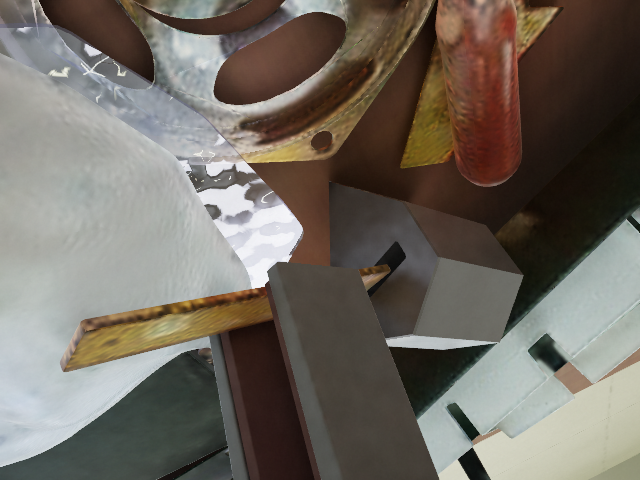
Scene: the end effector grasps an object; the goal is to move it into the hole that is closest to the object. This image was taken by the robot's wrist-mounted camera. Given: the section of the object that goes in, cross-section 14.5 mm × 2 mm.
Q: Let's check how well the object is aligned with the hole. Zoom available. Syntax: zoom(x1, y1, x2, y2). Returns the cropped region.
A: zoom(110, 110, 450, 450)
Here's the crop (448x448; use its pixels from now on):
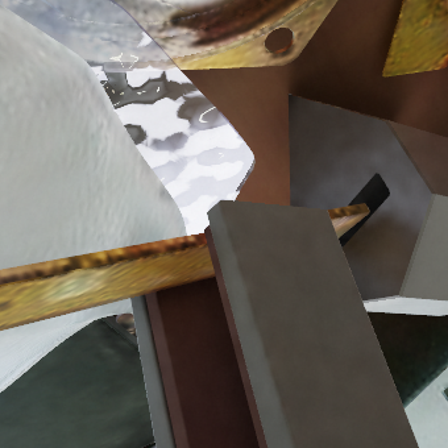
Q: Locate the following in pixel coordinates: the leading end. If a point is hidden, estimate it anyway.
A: (346, 226)
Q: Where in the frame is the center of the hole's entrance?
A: (354, 215)
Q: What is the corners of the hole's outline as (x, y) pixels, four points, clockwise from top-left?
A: (377, 171), (391, 193), (332, 258), (321, 235)
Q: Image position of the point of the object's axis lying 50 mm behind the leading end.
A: (116, 277)
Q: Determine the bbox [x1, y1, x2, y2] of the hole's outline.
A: [321, 171, 391, 258]
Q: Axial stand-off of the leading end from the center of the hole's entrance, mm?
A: 1.6 mm
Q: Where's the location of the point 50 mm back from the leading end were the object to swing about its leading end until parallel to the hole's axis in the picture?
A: (94, 186)
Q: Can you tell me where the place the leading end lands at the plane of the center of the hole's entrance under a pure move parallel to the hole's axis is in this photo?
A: (352, 227)
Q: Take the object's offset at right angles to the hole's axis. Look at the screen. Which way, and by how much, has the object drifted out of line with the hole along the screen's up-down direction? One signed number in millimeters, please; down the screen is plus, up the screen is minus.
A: +2.2 mm
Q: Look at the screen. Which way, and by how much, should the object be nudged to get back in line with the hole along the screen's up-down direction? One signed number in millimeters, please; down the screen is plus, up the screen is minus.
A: -2.2 mm
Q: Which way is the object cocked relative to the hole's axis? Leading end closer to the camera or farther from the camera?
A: Farther
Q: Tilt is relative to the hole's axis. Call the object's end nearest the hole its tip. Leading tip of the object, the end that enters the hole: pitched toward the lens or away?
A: Away
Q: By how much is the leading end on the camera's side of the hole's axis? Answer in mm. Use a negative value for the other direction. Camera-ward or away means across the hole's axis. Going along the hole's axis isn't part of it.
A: -0.1
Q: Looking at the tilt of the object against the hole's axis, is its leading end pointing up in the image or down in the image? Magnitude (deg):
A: Up, 13°
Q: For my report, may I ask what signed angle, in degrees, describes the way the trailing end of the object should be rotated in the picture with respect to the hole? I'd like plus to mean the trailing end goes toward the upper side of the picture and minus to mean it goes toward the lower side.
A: +13°
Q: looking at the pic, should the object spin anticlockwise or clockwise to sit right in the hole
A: anticlockwise
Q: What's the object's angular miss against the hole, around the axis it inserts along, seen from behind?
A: 10 degrees clockwise
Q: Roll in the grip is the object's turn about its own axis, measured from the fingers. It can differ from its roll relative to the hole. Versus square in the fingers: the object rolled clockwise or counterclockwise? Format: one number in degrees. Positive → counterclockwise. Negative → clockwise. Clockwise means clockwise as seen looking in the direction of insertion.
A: +2
